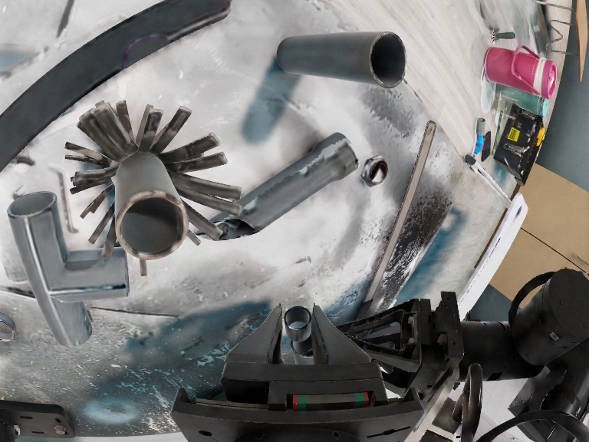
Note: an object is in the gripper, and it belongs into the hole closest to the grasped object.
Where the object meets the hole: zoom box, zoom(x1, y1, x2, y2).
zoom(250, 300, 350, 400)
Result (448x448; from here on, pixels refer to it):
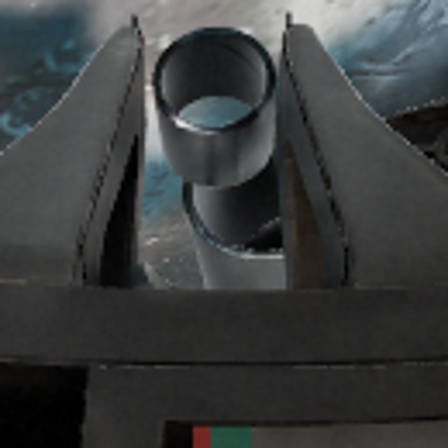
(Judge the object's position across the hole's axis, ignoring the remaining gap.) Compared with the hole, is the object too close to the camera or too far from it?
Too far
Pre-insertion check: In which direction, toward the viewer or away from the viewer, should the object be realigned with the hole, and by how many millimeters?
Toward the viewer, 9.7 mm
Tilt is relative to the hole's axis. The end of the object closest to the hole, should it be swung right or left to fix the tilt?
It should be swung right.
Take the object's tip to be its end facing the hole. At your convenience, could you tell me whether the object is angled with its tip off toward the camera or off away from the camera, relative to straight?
Away
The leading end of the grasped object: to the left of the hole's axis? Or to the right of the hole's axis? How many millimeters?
left, 6.8 mm
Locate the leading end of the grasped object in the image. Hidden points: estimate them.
(217, 139)
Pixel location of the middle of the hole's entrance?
(265, 186)
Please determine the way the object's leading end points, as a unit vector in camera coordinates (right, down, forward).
[0.04, 0.72, 0.69]
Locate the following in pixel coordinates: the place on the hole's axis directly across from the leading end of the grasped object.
(265, 181)
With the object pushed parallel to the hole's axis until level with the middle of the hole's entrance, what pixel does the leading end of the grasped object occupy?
(218, 144)
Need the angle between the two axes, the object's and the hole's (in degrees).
9 degrees
